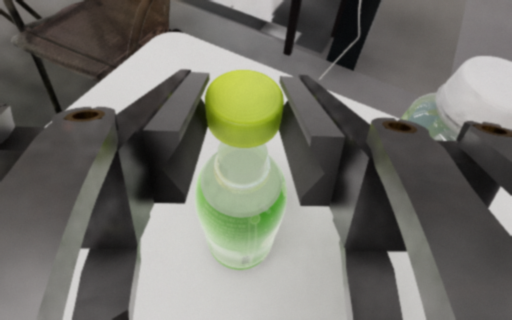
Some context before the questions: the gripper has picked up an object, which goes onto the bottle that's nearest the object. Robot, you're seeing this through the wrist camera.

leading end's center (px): (244, 117)
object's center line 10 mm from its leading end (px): (244, 100)
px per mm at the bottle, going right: 2.0
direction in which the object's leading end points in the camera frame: [-0.06, 0.52, 0.85]
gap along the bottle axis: 30.0 mm
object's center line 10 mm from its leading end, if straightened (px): (244, 100)
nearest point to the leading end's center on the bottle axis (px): (243, 112)
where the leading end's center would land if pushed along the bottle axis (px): (242, 156)
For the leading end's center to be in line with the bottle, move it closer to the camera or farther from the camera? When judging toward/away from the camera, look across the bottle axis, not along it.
farther
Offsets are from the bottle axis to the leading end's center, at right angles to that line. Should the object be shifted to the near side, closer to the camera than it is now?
No
